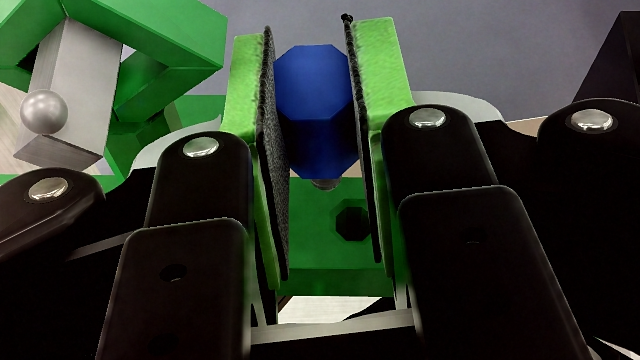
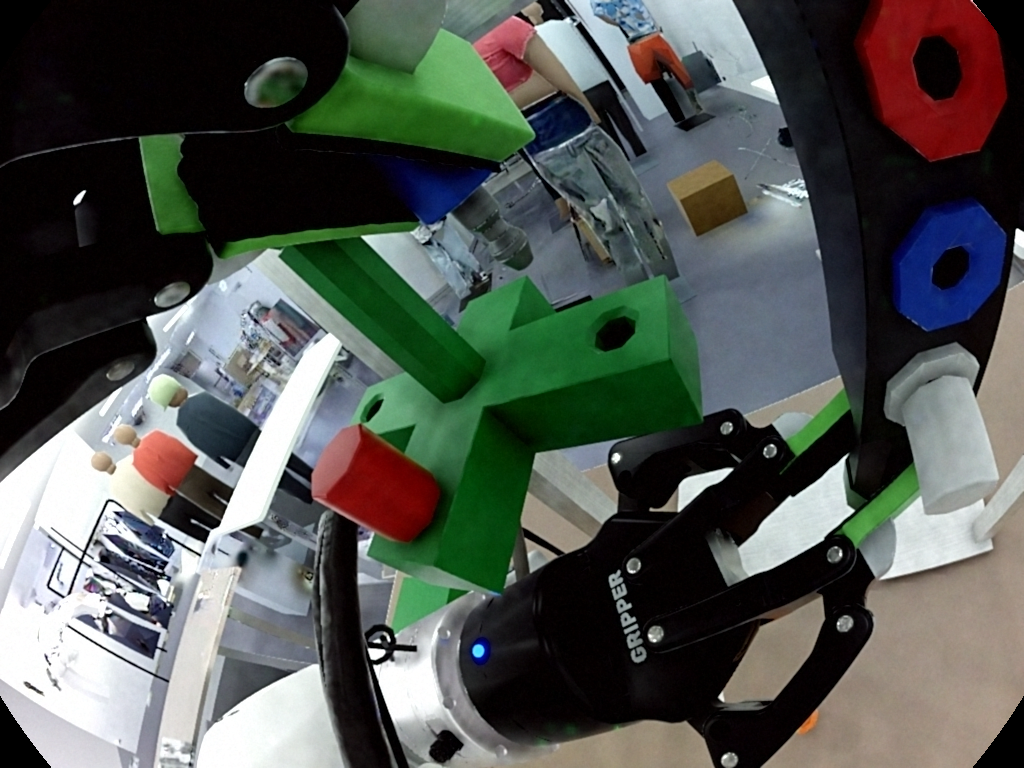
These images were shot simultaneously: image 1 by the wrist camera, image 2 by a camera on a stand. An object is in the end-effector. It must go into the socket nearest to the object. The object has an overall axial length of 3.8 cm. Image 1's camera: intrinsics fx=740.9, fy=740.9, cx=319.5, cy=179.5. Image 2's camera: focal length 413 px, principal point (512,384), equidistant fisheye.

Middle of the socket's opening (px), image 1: (354,221)
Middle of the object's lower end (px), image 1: (327,184)
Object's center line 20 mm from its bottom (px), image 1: (319,135)
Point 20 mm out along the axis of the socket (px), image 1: (356,183)
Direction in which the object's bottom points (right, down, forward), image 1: [0.08, 0.47, 0.88]
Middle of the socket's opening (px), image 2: (611,328)
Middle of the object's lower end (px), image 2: (526,264)
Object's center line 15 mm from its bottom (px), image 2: (470,202)
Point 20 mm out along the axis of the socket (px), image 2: (558,252)
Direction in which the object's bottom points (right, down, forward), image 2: [0.63, 0.59, 0.51]
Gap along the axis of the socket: 20.8 mm
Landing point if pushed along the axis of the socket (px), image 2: (584,339)
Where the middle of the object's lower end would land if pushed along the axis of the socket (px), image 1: (328,223)
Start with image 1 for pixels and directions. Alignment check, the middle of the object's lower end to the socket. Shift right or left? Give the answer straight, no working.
Right
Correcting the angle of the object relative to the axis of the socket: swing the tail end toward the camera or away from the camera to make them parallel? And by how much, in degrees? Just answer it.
1 deg toward
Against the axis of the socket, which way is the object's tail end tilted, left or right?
Left
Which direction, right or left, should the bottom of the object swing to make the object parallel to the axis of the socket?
Left
